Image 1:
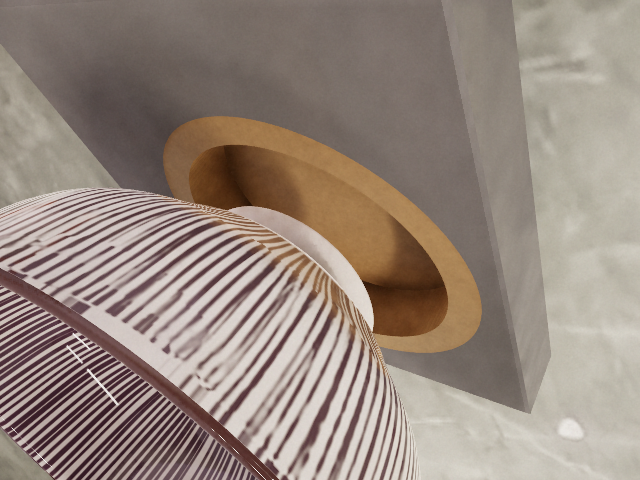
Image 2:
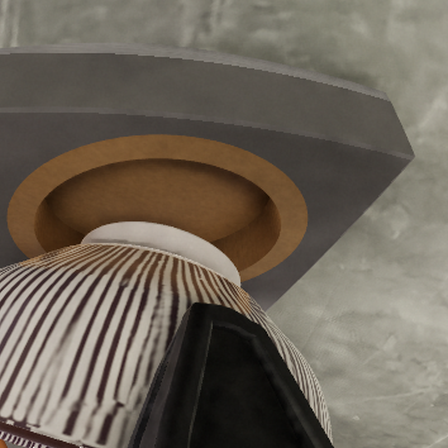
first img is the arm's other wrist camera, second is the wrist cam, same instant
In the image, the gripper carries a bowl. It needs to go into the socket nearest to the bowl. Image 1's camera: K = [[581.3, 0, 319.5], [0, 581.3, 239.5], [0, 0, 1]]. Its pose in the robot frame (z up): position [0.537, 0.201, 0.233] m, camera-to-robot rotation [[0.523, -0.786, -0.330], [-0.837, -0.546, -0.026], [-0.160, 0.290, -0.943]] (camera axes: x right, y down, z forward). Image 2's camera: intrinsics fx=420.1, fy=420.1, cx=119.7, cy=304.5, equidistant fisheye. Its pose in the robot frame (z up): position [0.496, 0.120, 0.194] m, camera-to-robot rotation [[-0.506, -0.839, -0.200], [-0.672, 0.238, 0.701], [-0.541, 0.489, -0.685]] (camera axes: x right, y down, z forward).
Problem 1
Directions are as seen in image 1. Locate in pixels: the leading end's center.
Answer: (288, 284)
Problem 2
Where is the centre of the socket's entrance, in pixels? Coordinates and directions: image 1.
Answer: (310, 252)
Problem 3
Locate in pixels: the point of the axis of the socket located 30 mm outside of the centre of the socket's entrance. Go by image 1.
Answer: (250, 348)
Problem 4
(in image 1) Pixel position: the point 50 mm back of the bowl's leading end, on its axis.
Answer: (156, 442)
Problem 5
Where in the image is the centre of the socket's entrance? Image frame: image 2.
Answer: (157, 238)
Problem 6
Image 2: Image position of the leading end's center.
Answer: (159, 270)
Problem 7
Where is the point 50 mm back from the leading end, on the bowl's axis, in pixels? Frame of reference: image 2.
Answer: (113, 434)
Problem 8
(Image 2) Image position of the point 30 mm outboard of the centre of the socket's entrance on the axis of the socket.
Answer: (157, 332)
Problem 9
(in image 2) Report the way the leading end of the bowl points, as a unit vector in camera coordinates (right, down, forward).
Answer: [0.27, -0.88, 0.39]
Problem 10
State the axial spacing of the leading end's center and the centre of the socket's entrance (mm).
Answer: 10 mm
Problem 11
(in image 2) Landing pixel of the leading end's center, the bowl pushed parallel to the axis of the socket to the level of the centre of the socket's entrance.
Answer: (158, 240)
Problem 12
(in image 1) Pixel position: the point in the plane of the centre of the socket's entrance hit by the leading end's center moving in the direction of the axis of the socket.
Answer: (308, 253)
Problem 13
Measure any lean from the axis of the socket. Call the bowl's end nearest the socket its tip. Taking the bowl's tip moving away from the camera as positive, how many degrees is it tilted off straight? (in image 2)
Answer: 5°
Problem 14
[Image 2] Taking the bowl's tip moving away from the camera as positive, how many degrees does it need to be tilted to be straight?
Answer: -5°
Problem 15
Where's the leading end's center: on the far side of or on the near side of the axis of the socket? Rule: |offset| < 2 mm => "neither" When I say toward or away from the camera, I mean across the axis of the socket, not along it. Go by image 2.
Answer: neither
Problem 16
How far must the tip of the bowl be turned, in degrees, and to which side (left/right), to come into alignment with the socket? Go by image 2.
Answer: 13 degrees, left
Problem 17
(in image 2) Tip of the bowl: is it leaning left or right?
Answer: Right.
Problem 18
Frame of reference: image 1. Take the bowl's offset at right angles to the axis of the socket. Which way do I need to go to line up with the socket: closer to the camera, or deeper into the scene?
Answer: Closer to the camera.
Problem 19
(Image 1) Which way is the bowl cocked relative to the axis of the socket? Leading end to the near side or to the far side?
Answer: far side
